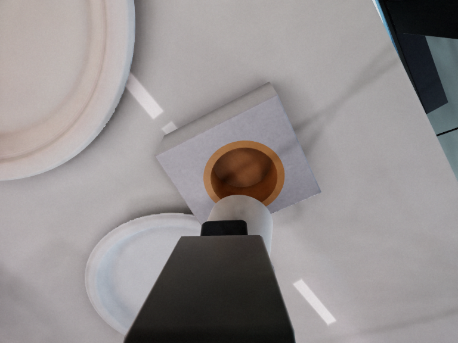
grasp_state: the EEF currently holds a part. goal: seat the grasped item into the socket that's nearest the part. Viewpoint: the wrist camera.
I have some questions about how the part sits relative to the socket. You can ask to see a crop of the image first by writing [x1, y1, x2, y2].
[180, 140, 350, 310]
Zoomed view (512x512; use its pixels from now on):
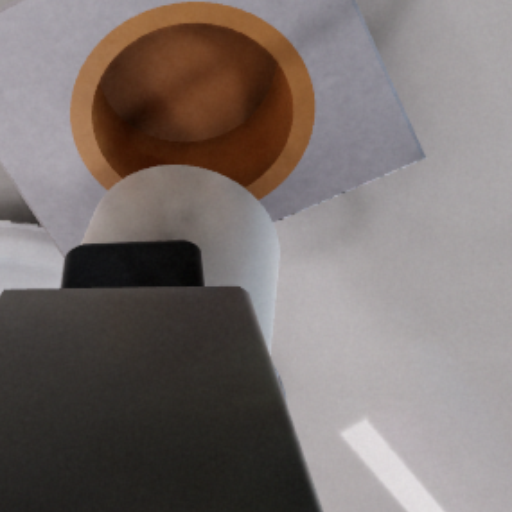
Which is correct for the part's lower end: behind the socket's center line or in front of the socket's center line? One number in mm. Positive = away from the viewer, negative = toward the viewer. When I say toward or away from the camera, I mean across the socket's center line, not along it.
18.6
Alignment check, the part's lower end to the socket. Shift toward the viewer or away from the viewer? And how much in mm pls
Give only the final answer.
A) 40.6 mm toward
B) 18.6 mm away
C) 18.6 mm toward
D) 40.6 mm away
C
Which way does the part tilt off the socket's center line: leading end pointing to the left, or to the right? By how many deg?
11° right
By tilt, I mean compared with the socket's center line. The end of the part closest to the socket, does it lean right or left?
It leans right.
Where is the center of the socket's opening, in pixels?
[192, 116]
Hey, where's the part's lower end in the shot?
[183, 244]
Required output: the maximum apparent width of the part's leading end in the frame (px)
191
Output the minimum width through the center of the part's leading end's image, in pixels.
155
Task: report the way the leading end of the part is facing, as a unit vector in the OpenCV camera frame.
[0.18, -0.43, 0.88]
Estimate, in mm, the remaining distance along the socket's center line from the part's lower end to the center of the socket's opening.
19.6 mm
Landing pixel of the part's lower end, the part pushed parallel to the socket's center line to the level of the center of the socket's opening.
[180, 193]
